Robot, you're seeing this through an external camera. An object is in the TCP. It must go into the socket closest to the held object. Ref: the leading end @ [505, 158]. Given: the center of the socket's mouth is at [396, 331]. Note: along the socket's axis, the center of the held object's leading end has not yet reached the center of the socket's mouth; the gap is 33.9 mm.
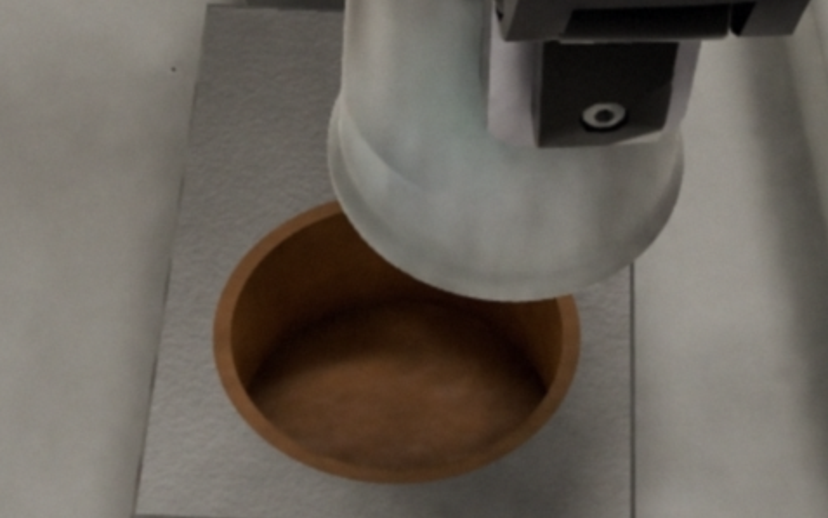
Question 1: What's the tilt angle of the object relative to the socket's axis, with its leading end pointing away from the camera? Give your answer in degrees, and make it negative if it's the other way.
4.6
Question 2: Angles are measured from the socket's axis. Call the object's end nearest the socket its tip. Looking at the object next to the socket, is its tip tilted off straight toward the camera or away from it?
Its tip is tilted off away from the camera.
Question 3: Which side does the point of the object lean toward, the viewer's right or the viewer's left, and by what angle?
The viewer's left, 1.9°
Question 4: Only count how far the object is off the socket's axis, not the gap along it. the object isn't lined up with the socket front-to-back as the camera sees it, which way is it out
back, away from the camera
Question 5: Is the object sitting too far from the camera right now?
Yes
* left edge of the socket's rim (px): [230, 327]
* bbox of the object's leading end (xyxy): [328, 22, 681, 305]
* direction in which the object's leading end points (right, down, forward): [-0.05, 0.55, 0.83]
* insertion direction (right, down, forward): [-0.02, 0.62, 0.79]
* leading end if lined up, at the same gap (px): [396, 163]
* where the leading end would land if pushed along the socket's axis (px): [496, 325]
